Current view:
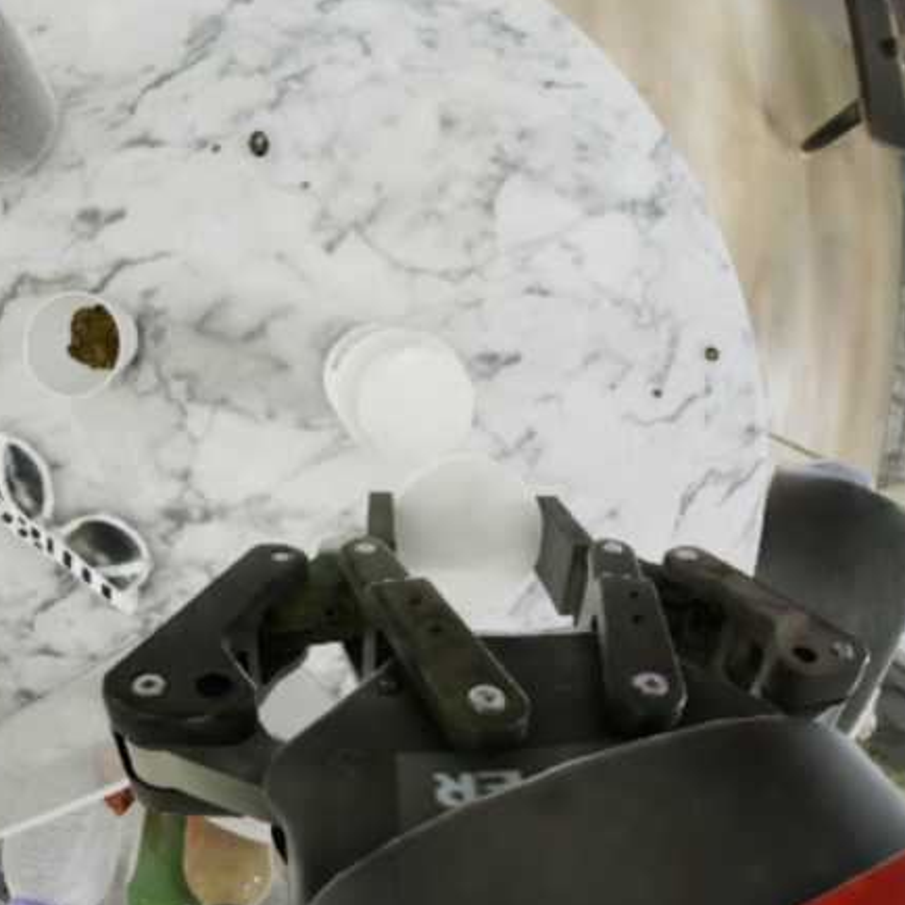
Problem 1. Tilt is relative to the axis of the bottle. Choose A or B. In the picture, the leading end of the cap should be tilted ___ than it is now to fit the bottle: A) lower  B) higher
B
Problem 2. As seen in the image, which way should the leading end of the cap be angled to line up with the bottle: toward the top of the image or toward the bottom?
top
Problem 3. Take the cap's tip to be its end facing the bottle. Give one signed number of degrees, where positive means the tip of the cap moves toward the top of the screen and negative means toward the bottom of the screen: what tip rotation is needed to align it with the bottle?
9
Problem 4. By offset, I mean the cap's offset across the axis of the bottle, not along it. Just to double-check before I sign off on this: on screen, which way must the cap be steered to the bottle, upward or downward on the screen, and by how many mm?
Upward, 32.1 mm
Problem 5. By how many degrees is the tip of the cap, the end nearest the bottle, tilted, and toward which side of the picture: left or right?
9° to the right
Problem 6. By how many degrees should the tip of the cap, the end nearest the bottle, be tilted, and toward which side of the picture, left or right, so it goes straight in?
9° to the left
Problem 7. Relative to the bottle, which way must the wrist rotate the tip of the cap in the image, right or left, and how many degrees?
Left, 9 degrees
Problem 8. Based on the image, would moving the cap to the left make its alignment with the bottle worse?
No
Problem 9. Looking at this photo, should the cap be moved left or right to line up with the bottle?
It should be moved left.
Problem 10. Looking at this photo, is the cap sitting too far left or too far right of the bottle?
It's sitting too far right.
